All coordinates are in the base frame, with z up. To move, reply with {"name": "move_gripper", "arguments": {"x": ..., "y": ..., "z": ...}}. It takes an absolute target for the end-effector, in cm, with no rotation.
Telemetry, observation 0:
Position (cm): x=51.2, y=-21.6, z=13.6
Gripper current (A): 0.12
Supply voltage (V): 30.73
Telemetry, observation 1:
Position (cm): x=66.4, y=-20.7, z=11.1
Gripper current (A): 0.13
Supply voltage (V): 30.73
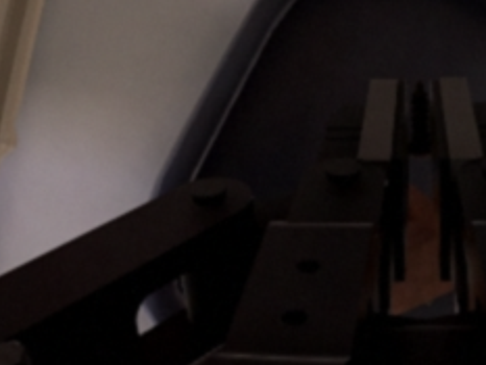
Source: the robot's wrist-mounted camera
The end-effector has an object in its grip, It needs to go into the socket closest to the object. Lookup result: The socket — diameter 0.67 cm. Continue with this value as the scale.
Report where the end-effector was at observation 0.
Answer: x=51.2, y=-21.6, z=13.6
